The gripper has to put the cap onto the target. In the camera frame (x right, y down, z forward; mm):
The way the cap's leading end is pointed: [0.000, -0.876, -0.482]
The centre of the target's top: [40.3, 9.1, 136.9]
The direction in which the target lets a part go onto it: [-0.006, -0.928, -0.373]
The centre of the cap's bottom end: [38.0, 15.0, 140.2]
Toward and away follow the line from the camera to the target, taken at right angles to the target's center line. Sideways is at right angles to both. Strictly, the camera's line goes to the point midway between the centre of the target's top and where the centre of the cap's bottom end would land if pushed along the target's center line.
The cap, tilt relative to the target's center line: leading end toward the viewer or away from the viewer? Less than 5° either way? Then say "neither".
Toward
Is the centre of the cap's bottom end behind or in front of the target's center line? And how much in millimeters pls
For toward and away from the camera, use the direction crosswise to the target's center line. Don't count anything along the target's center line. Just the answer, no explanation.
Behind, 0.2 mm
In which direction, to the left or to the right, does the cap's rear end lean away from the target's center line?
Left
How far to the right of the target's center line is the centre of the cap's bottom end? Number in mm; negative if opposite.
-2.5
